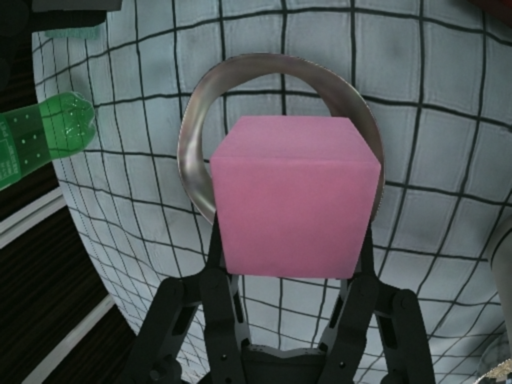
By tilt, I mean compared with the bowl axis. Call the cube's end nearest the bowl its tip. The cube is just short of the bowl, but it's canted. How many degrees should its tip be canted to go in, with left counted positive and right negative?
-13°

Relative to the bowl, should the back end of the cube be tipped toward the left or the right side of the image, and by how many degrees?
Toward the left side, 13 degrees

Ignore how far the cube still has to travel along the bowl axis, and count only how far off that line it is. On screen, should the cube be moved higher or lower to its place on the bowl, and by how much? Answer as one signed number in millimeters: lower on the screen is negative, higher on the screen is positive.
-13 mm

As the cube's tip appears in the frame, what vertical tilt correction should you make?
Tip tilted down

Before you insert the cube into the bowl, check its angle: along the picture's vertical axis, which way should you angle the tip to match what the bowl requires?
Down

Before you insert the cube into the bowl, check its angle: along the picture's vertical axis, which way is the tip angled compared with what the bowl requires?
Up

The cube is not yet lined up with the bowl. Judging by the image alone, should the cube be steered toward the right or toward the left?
Toward the left

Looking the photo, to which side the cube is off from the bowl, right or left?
Right

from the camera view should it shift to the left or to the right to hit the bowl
to the left
